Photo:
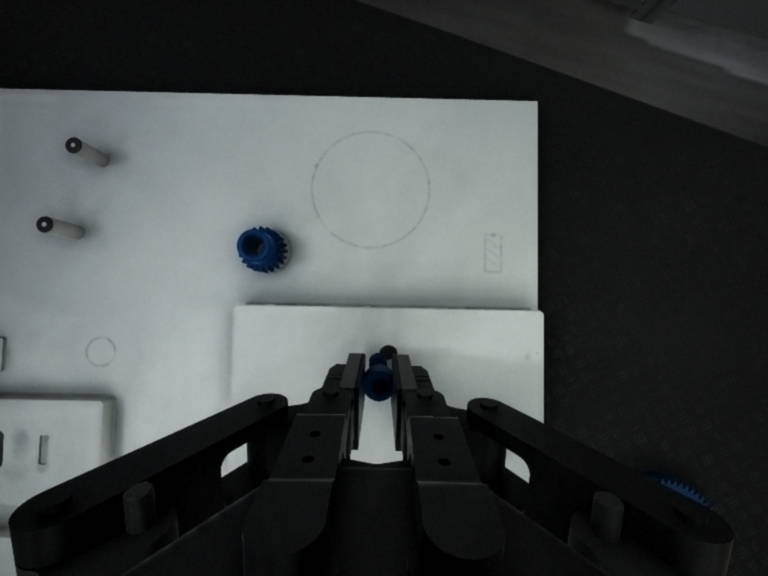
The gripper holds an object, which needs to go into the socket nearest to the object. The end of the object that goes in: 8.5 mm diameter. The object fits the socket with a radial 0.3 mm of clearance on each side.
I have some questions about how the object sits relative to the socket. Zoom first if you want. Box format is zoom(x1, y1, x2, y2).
zoom(330, 310, 430, 410)
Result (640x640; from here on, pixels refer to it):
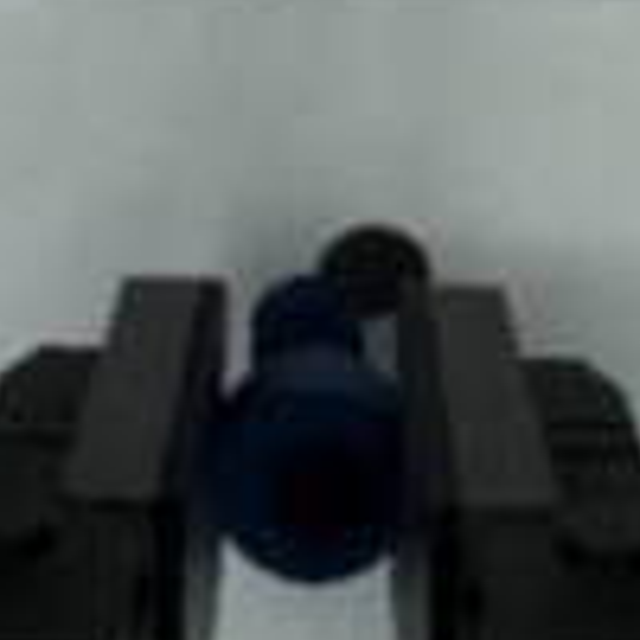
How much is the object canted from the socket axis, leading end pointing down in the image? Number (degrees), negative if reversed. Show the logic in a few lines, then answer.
Leading end at [306, 326]
20 mm back along its center line: [312, 432]
If it were straight, that would be at [302, 372]
The difference has a component of 60.5 px down in the image
At about 15.43 px/mm, that's 60.5 / 15.43 = 3.9 mm
Its back end leans asin(3.9 / 20) = 11° that way, so its leading end points up in the image
So: -11
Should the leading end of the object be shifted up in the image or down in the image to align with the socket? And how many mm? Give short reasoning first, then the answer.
Leading end at [306, 326], socket at [374, 286]
Gap along the axis ≈ 2.3 mm
Pushed straight in, it lands at [306, 322]
Its miss has a component of 35.4 px down in the image
Scale that way ≈ 13.45 px/mm
Offset = 35.4 / 13.45 = 2.6 mm
So: Up, 2.6 mm
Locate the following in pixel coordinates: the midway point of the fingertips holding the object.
[309, 464]
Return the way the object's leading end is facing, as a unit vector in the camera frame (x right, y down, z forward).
[-0.04, -0.15, 0.99]
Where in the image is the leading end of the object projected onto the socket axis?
[374, 290]
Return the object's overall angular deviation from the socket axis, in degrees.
11 degrees
